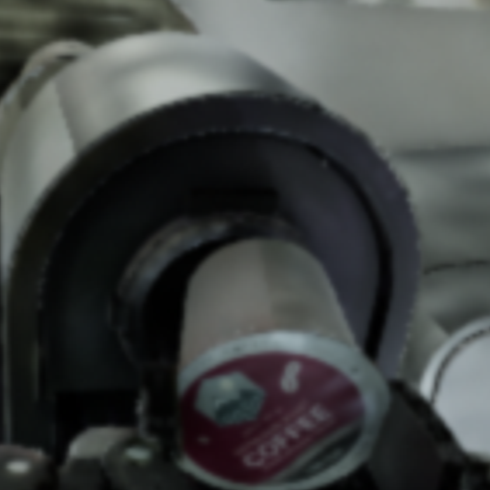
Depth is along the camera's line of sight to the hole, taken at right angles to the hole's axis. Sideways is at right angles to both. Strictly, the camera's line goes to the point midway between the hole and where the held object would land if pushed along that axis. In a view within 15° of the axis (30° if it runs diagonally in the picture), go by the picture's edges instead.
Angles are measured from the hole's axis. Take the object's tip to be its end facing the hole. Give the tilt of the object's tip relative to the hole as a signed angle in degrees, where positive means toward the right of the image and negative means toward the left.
+14°

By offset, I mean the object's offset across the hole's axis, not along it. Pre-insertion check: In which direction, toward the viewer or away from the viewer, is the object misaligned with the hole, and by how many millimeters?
Toward the viewer, 3.6 mm

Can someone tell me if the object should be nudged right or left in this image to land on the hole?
It should be nudged left.

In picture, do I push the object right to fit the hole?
No

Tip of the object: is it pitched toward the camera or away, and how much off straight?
Toward, 2°

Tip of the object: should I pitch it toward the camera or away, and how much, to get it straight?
Away, 2°
